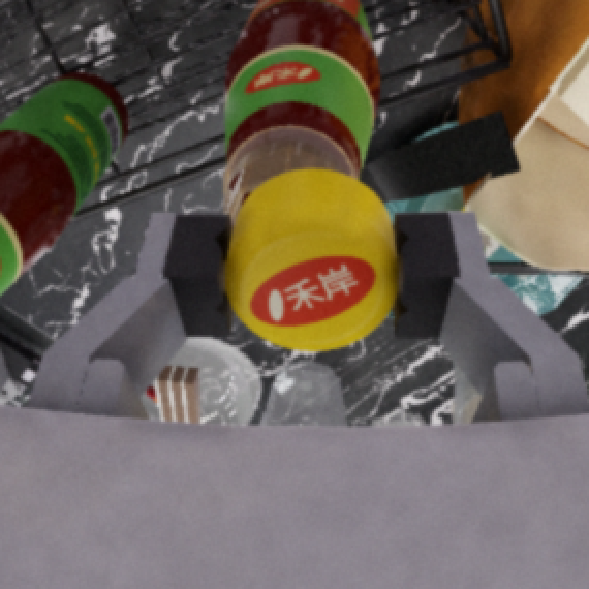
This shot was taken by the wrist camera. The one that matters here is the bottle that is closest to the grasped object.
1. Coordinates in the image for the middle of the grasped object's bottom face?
(313, 238)
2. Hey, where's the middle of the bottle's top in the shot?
(284, 231)
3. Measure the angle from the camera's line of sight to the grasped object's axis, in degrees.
33
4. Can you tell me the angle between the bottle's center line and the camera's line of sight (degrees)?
32
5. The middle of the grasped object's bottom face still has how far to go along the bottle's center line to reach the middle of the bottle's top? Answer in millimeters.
3 mm
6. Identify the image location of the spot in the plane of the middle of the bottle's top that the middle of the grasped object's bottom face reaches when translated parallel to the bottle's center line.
(313, 231)
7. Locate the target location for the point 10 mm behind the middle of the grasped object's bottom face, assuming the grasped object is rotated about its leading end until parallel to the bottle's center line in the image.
(311, 268)
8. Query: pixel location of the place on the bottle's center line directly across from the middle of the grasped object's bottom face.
(284, 239)
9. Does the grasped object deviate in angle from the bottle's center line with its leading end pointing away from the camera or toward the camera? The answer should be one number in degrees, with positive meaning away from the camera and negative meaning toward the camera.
-1
